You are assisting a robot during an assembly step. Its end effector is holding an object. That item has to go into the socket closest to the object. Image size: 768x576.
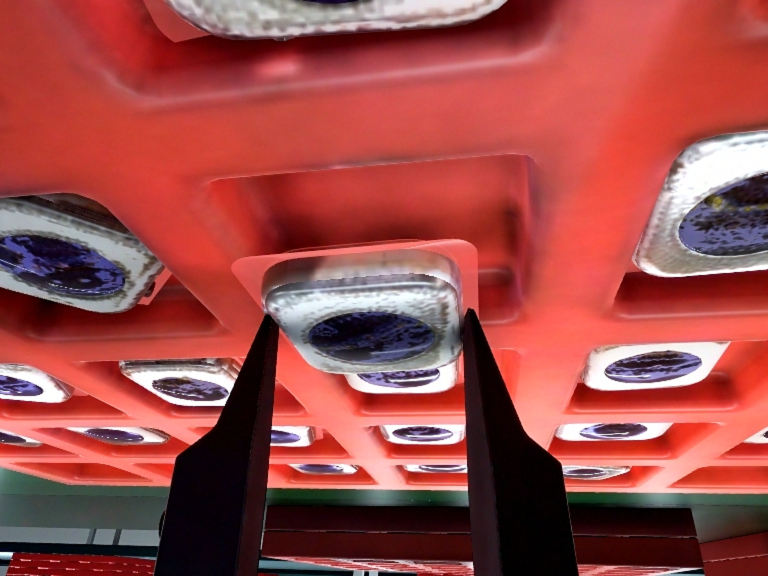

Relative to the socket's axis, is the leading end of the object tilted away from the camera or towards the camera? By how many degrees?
0 degrees

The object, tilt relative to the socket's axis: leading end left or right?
Left

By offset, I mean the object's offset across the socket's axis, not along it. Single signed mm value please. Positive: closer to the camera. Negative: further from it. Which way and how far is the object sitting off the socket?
-10.6

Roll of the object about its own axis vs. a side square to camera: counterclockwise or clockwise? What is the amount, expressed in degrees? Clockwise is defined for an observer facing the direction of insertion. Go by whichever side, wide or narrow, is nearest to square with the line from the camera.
11 degrees counterclockwise

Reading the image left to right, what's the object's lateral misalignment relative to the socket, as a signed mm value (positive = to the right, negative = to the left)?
-3.3 mm

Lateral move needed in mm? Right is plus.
3.3 mm
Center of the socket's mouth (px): [389, 266]
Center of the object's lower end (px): [372, 297]
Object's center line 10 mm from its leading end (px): [372, 340]
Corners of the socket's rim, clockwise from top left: [186, 183], [553, 150], [528, 323], [296, 332]
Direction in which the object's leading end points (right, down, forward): [0.00, -0.87, 0.49]
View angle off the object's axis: 62 degrees
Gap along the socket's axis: 1.5 mm
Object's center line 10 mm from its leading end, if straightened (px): [370, 340]
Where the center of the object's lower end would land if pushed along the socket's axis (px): [372, 291]
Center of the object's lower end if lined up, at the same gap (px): [389, 273]
